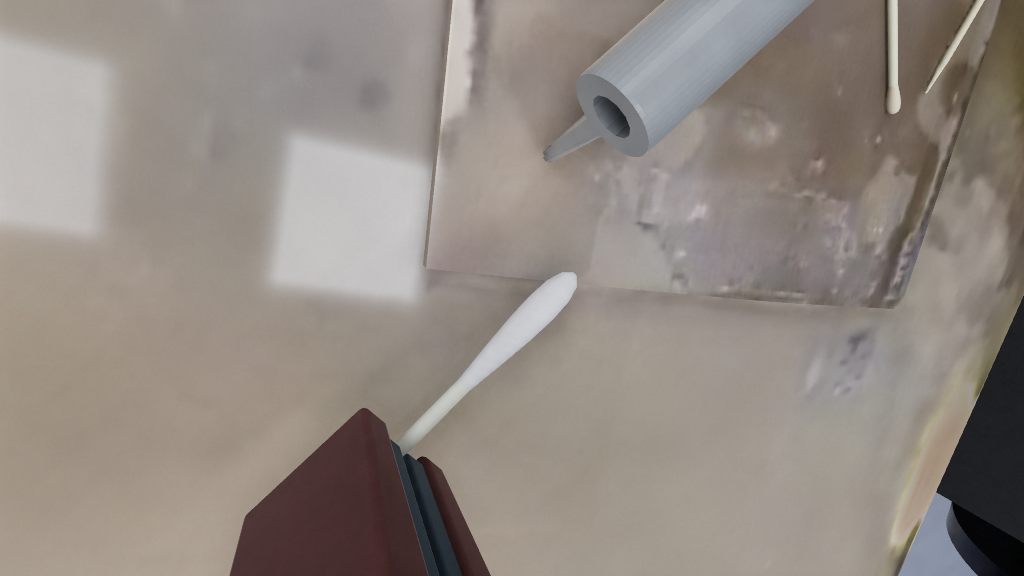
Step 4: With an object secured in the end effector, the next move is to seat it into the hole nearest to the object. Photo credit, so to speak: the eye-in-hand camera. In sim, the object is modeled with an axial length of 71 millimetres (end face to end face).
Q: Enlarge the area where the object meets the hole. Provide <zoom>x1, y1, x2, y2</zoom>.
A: <zoom>340, 70, 750, 480</zoom>
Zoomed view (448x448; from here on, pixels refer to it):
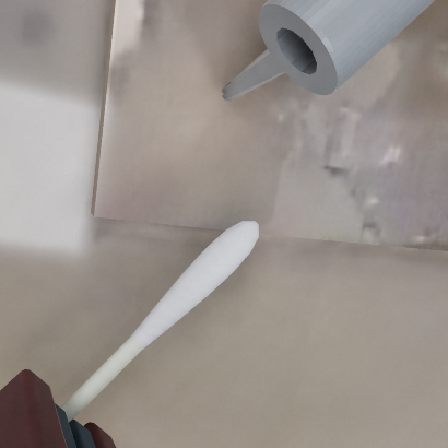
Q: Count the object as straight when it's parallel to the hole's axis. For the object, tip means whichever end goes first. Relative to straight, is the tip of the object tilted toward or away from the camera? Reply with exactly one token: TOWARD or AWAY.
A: AWAY
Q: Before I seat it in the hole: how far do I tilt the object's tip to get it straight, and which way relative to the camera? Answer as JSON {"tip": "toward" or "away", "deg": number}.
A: {"tip": "toward", "deg": 4}
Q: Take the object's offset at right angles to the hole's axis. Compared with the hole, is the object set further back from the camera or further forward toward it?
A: Further back
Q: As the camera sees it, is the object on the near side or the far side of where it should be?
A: the far side
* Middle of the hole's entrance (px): [296, 51]
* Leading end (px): [256, 223]
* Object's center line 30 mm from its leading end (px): [93, 386]
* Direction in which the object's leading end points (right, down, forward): [0.70, -0.69, 0.15]
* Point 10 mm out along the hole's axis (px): [231, 110]
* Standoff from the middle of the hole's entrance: 13.9 mm
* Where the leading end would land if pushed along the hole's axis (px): [329, 155]
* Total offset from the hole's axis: 18.3 mm
